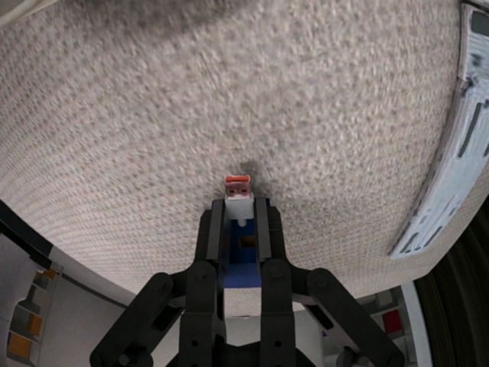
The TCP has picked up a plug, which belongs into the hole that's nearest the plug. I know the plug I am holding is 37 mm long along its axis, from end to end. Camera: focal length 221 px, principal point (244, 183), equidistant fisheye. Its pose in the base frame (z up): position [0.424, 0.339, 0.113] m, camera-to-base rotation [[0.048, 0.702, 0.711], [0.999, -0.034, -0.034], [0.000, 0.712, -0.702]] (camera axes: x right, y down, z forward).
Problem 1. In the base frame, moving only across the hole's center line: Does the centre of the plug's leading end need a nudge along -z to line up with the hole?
No
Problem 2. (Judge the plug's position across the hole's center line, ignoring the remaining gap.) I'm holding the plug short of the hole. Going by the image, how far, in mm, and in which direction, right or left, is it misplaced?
5.5 mm, left
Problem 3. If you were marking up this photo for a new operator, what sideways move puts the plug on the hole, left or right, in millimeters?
Right, 5.5 mm
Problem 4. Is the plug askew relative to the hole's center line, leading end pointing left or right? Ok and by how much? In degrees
1 degree right
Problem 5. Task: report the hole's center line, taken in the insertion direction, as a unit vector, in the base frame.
[1.00, 0.00, 0.00]
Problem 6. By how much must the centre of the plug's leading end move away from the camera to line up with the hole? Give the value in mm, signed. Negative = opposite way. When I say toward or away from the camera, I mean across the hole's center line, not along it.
-9.4
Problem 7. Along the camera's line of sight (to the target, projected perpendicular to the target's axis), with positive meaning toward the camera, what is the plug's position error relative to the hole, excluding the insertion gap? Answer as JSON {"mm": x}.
{"mm": -9.4}
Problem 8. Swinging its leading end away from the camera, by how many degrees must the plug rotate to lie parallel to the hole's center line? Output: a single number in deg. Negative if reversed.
0
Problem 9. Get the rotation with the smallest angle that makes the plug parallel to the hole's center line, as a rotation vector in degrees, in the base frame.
[0, 0, -1]
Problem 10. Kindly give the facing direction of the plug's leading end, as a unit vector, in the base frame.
[1.00, 0.01, 0.00]
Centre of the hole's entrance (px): (252, 241)
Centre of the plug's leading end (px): (242, 223)
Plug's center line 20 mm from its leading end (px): (239, 201)
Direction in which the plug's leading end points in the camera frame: [0.06, 0.70, 0.71]
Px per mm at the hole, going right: 1.7
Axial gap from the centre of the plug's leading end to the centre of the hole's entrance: 6.6 mm
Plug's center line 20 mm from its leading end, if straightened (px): (240, 202)
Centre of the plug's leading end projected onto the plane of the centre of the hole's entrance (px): (243, 229)
